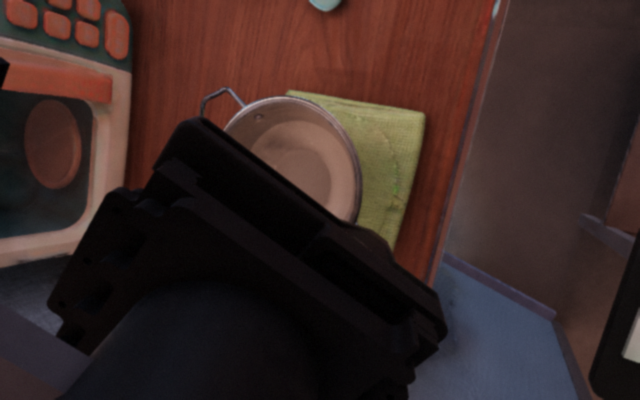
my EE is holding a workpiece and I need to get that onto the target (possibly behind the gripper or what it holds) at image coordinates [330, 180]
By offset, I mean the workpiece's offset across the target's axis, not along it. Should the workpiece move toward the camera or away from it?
toward
